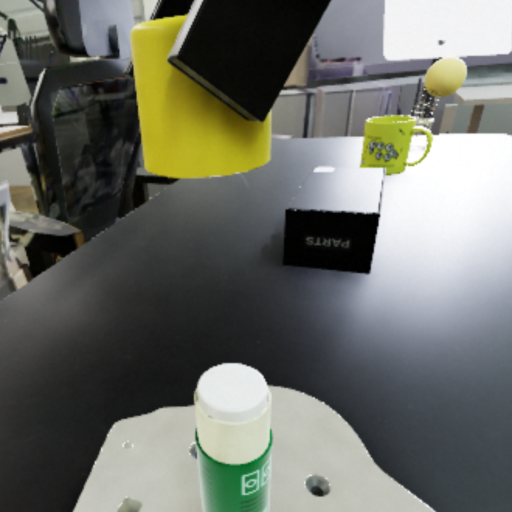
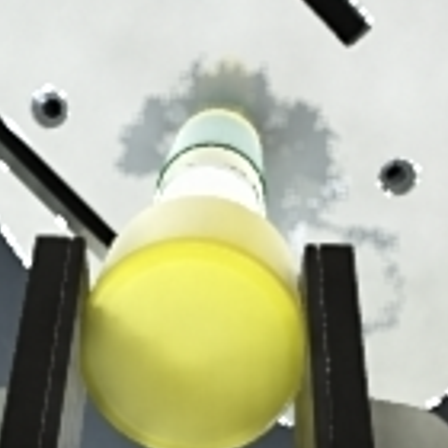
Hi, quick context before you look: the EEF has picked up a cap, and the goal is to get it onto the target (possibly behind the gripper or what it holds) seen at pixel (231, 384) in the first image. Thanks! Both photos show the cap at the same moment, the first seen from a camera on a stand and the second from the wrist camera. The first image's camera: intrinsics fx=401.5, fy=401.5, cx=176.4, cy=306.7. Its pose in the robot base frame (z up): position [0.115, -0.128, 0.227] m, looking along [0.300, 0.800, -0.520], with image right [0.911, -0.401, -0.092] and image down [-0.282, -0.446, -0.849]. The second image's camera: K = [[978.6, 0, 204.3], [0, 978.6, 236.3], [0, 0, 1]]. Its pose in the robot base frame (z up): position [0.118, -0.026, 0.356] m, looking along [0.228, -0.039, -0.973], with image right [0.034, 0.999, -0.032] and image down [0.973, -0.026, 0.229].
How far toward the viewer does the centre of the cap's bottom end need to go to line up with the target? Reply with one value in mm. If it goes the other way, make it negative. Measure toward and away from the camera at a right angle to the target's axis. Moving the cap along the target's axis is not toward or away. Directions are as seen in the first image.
-1.3
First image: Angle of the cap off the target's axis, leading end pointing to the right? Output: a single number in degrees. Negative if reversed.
0
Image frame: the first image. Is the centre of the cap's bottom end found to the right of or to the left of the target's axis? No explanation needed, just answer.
Left
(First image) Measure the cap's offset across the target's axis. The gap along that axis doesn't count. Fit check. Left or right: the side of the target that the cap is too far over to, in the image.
Left
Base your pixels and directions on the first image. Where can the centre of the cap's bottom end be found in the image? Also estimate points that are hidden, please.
(206, 162)
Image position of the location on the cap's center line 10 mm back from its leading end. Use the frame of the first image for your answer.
(204, 118)
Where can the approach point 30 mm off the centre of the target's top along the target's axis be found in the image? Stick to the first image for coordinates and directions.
(229, 312)
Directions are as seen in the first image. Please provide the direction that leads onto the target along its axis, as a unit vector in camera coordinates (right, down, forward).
[0.09, 0.85, 0.52]
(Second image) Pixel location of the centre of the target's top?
(207, 218)
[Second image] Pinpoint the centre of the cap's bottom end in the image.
(199, 289)
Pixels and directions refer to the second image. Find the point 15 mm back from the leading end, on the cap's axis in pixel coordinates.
(195, 318)
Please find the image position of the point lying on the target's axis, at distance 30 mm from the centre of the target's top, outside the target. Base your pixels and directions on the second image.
(203, 249)
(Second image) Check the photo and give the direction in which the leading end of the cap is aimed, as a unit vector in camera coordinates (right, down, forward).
[0.03, -0.24, 0.97]
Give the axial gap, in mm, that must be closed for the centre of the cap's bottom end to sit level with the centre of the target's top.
76.1 mm
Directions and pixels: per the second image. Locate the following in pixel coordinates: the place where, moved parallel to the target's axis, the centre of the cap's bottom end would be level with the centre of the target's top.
(211, 198)
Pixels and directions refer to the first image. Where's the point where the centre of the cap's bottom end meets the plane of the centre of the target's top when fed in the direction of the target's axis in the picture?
(218, 387)
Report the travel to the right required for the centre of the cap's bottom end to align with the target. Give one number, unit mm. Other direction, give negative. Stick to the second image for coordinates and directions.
-0.9
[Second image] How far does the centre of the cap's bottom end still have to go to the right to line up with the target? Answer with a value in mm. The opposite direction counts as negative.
-0.9
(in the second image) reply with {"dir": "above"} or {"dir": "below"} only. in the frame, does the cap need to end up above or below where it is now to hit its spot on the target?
{"dir": "below"}
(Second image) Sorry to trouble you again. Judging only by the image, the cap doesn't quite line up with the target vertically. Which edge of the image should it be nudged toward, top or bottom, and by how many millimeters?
Bottom, 4.9 mm
